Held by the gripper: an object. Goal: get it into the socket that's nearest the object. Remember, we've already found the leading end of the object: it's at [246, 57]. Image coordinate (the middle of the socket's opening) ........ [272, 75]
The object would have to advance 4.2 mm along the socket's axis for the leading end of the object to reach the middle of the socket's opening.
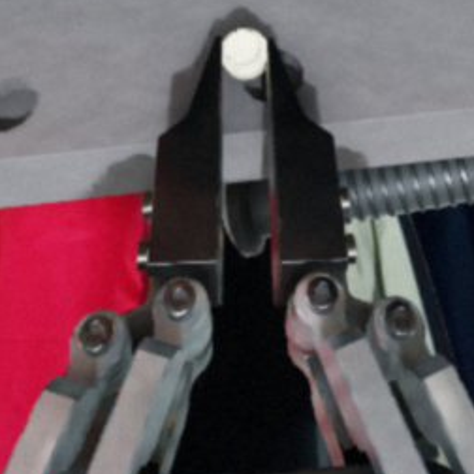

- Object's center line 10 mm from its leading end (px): [241, 46]
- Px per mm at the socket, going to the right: 3.9
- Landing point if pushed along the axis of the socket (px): [248, 66]
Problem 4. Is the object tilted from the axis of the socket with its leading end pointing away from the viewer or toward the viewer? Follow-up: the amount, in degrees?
19° away
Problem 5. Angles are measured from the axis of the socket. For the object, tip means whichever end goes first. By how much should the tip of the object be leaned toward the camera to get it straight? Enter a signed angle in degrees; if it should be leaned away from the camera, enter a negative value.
19°
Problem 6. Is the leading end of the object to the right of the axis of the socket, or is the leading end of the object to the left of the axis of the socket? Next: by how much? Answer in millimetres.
5.5 mm left
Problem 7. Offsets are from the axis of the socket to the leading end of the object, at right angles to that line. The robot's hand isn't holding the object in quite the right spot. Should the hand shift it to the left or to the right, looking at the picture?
It should shift it to the right.
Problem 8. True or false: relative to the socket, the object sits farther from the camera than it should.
True
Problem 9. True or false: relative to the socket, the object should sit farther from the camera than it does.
False
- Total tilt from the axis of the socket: 19°
